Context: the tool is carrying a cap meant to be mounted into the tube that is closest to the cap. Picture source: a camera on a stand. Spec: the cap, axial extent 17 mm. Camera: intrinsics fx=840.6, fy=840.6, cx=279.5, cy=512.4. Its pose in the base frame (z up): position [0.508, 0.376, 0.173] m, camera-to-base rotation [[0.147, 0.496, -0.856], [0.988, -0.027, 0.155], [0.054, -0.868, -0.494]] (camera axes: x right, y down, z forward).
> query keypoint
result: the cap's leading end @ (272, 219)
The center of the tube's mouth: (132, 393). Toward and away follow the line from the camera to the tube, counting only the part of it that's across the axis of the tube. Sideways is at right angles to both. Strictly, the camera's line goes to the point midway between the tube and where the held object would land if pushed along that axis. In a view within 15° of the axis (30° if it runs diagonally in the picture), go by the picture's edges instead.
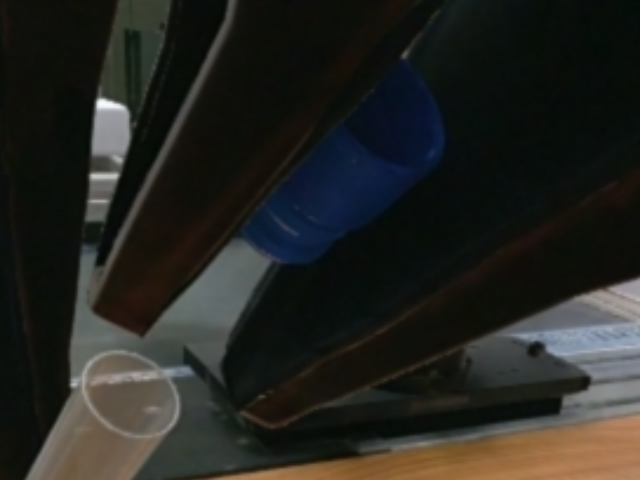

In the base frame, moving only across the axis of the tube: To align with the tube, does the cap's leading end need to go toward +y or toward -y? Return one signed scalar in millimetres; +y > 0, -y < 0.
-3.0

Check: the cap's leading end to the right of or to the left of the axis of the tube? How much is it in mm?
2.1 mm right

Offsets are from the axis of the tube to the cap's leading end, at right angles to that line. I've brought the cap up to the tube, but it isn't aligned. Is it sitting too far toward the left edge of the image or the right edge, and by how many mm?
The right edge, 2.1 mm

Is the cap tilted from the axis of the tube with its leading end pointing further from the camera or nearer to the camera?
Further

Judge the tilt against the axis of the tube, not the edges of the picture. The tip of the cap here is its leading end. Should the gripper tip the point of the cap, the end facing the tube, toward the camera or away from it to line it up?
Toward the camera

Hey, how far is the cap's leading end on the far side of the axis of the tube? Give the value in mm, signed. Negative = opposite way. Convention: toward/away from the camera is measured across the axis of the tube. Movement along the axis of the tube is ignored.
+3.0

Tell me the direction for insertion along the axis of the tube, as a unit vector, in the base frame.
[-0.50, -0.38, -0.78]

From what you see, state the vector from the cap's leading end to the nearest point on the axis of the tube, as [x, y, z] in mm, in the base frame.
[2.1, -3.0, 0.1]

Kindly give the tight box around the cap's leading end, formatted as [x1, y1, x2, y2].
[221, 166, 320, 271]

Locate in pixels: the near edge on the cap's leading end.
(248, 254)

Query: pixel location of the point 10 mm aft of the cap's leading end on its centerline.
(334, 154)

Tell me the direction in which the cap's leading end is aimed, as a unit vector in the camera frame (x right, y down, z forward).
[-0.53, 0.26, 0.81]

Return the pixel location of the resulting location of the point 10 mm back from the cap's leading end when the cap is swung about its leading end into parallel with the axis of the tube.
(329, 136)

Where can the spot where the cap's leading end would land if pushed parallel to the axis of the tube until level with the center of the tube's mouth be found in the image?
(157, 388)
